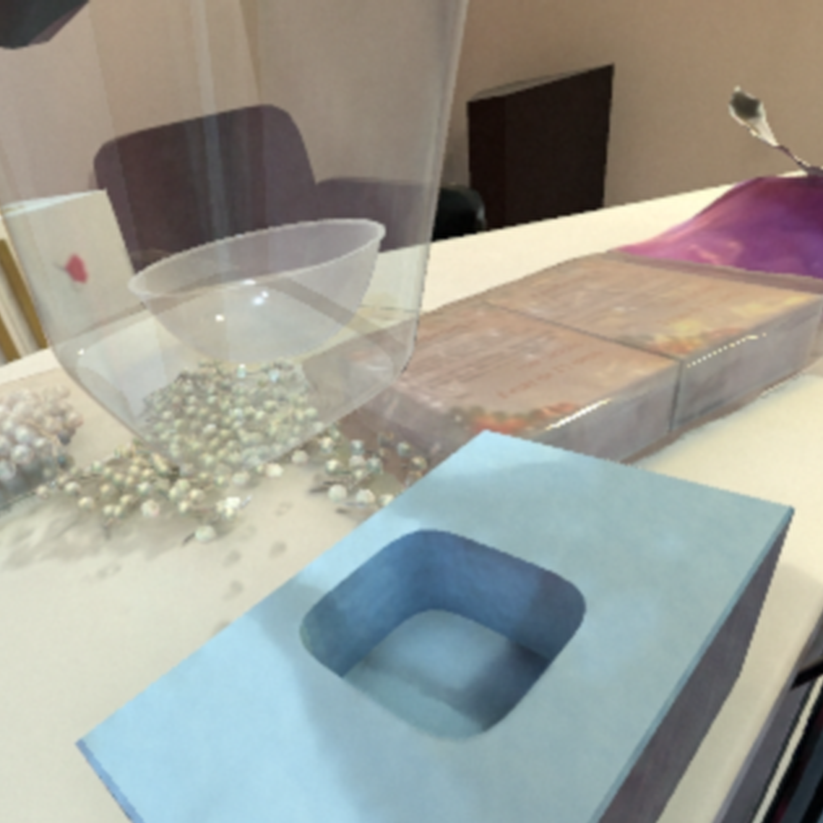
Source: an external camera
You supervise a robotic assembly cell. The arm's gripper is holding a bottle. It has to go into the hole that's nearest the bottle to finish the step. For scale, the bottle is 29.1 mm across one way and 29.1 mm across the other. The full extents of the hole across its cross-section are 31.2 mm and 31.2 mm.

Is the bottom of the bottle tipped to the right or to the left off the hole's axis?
Left
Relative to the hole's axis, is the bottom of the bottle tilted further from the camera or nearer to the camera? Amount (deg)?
15° further
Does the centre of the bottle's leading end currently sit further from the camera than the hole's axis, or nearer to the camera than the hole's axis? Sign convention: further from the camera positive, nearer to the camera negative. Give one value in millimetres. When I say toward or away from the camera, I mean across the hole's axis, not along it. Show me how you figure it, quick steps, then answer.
Bottom at x=237, y=369, hole at x=437, y=614
Gap along the axis ≈ 37.6 mm
Pushed straight in, it lands at x=309, y=626
Its miss has a component of 10.8 px further from the camera
Scale that way ≈ 5.3 px/mm
Offset = 10.8 / 5.3 = 2.0 mm
Answer: 2.0
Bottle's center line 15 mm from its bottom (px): x=221, y=215
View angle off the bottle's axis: 55°
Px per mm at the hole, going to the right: 7.5
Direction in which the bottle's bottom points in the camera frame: [-0.03, 0.65, 0.76]
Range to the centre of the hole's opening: 8.2 cm
